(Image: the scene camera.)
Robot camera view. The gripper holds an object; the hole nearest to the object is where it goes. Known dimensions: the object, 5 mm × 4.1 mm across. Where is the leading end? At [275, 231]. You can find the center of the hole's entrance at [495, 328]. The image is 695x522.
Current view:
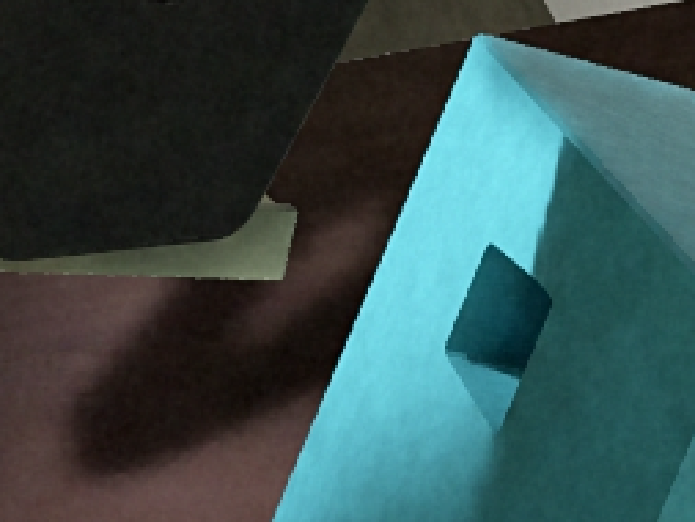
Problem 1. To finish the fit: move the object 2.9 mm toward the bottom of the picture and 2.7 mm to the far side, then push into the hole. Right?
Not yet. Tilt the object's back end 8° toward the top of the picture, pivoting on its leading end. Twist it 8° clockwise, as seen from its back end. Then make that move, and slide it straight in.
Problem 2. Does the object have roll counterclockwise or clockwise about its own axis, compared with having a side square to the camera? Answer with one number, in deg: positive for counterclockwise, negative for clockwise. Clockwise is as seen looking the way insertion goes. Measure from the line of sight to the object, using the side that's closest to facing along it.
-17
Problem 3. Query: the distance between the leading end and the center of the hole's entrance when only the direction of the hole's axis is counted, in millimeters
16.9
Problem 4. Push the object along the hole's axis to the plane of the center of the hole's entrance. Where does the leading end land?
[527, 284]
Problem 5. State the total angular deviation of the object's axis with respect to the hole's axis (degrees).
8
